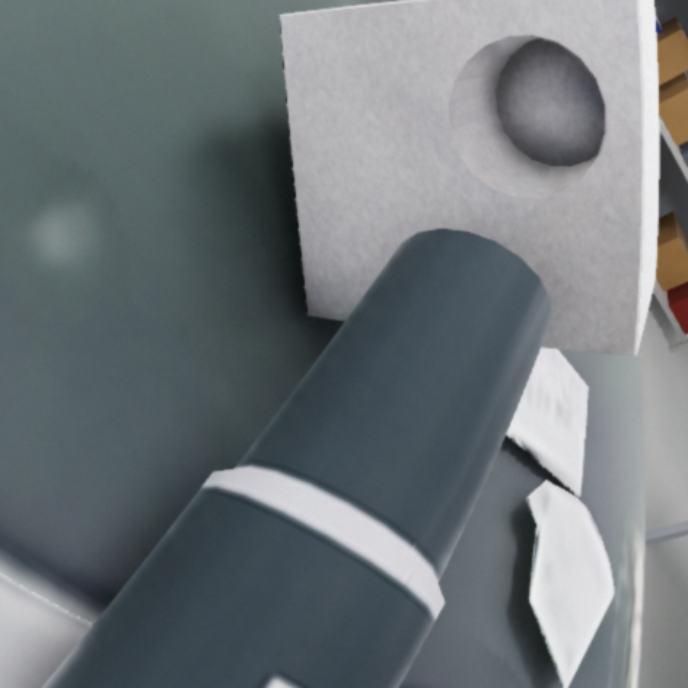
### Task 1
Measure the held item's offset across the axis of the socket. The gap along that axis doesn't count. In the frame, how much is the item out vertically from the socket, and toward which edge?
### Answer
17.1 mm, toward the bottom edge
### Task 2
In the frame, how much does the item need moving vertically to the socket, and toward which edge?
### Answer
17.1 mm, toward the top edge
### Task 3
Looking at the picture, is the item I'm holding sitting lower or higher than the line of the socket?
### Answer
lower
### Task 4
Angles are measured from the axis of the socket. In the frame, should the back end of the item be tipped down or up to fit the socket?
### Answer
up
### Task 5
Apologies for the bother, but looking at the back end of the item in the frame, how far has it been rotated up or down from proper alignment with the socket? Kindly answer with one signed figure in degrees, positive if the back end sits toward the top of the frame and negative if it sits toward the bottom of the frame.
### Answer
-23.0°
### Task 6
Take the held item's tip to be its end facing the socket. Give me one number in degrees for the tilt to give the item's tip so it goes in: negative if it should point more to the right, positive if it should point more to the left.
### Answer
+1.5°
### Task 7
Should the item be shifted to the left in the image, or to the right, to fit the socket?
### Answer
It should be shifted to the left.
